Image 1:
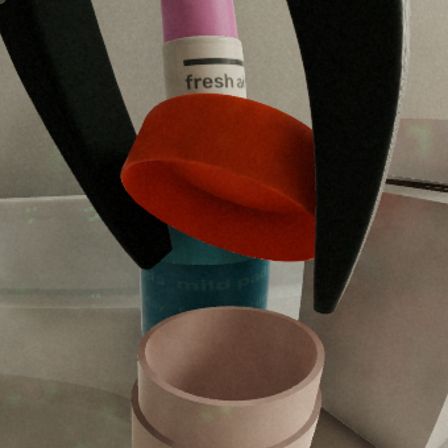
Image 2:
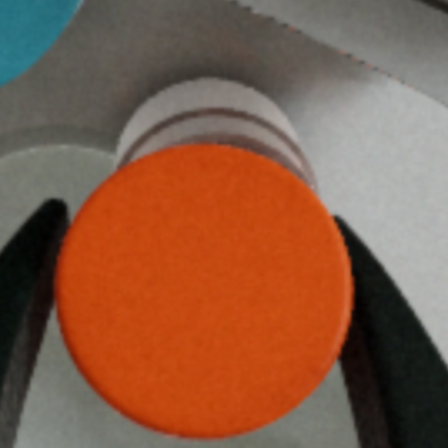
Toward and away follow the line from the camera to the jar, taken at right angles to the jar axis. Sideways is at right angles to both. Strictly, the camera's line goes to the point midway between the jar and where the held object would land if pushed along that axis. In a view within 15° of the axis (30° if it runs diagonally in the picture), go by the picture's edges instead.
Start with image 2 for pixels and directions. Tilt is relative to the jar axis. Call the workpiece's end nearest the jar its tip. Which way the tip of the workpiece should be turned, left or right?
It should be turned to the right.

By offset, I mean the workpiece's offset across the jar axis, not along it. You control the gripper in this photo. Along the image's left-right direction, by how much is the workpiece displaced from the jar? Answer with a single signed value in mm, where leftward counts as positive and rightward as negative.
+4.7 mm

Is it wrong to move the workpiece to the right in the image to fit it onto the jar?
No

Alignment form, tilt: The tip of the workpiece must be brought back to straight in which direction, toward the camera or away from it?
The tip must be brought back 38° toward the camera.

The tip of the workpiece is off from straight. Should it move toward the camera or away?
toward
